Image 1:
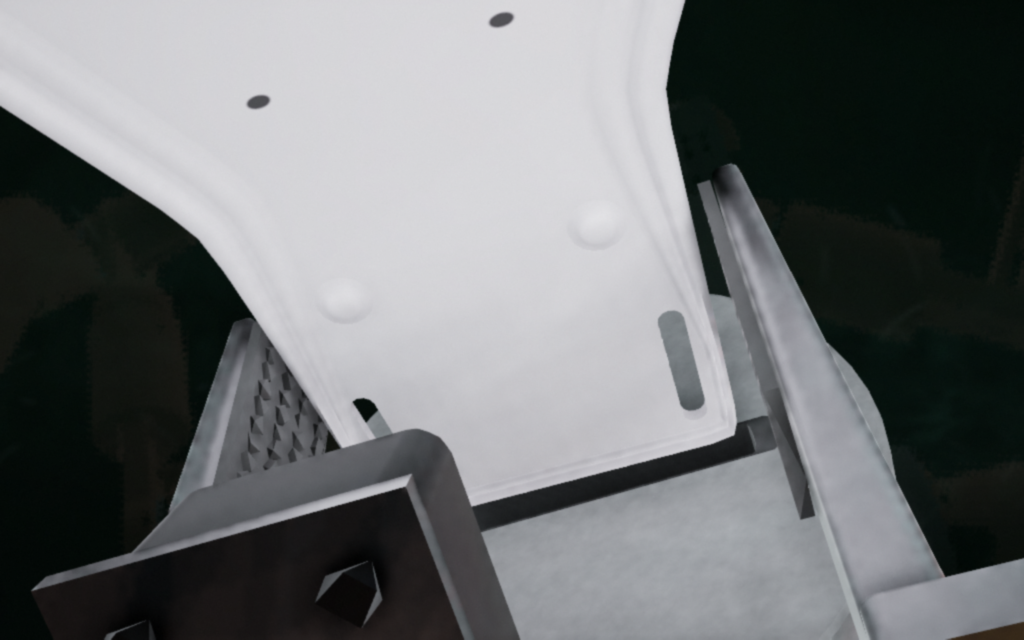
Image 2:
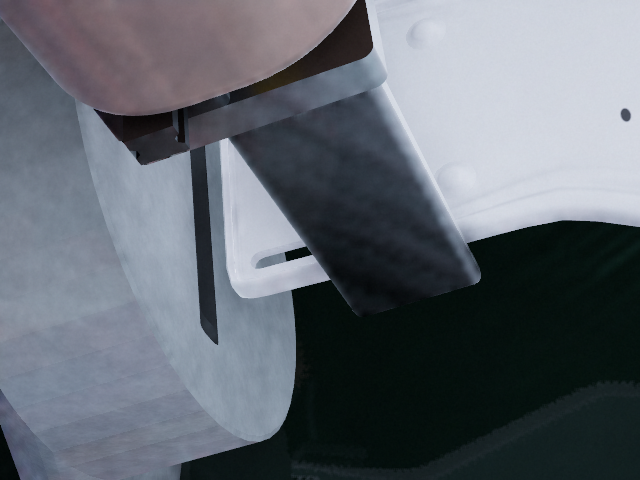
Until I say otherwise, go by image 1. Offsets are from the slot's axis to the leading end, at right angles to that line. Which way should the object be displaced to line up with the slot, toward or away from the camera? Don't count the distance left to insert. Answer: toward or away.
away
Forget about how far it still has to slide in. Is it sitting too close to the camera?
Yes
